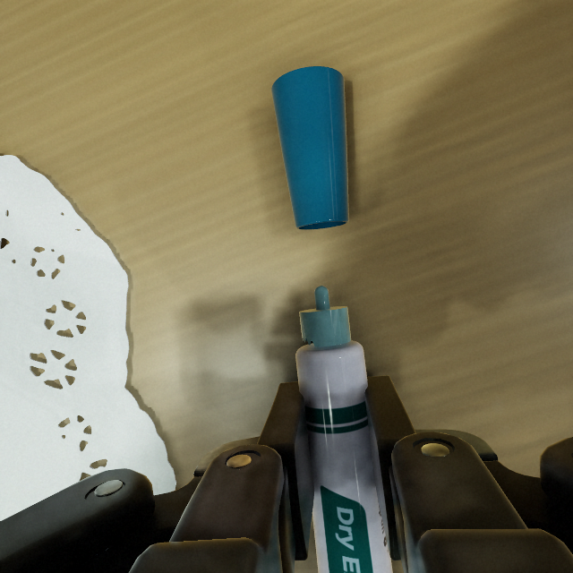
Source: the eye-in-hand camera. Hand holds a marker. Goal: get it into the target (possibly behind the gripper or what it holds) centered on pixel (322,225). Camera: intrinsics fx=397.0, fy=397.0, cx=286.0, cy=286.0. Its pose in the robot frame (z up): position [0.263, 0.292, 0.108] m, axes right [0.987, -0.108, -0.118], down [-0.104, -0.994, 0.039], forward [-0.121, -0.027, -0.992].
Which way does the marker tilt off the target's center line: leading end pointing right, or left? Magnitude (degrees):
1 degree left

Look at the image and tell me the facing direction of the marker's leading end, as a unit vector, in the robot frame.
[-0.01, 1.00, -0.02]

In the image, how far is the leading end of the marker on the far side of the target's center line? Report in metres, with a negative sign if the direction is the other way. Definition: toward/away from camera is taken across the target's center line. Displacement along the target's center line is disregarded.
-0.0021

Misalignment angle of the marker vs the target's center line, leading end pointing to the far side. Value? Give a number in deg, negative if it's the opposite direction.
1

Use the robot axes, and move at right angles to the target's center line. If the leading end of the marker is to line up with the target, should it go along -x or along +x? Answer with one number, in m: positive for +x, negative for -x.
0.0019

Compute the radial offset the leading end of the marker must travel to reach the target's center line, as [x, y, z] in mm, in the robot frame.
[1.9, 0.0, -2.1]

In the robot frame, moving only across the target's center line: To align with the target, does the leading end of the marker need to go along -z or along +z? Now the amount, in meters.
0.0021 m -z
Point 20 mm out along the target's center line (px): [330, 306]
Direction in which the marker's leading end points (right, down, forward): [-0.12, -0.99, 0.00]

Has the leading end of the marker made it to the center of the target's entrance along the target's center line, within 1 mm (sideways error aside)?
No
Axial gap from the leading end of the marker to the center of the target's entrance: 0.0145 m
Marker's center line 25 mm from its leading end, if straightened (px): [331, 387]
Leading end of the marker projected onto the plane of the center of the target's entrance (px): [314, 225]
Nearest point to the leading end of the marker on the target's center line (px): [328, 284]
